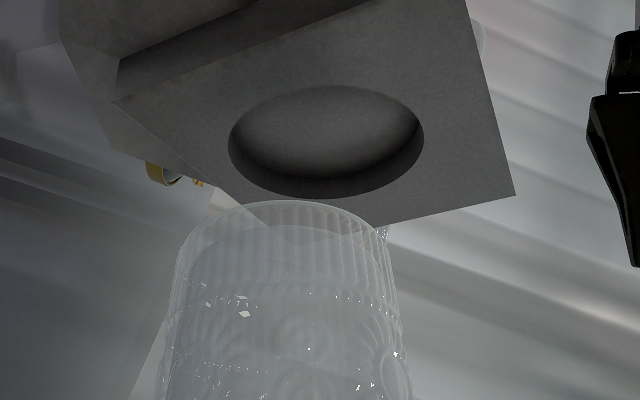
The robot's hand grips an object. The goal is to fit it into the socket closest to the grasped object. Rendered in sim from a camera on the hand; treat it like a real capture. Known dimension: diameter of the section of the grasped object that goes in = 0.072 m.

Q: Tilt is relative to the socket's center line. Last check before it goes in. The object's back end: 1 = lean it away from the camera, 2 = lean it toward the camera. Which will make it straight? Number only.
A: 1
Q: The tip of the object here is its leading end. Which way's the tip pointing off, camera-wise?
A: Away from the camera.
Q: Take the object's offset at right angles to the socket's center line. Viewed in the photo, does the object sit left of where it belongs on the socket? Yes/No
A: Yes
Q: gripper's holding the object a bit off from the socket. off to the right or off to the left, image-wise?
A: to the left
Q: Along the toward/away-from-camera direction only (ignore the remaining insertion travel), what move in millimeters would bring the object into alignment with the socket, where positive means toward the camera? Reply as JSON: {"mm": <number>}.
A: {"mm": 5.9}
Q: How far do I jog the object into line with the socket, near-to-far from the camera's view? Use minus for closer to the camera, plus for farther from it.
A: -5.9 mm
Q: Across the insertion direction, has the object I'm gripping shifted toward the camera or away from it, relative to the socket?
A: It has shifted away from the camera.
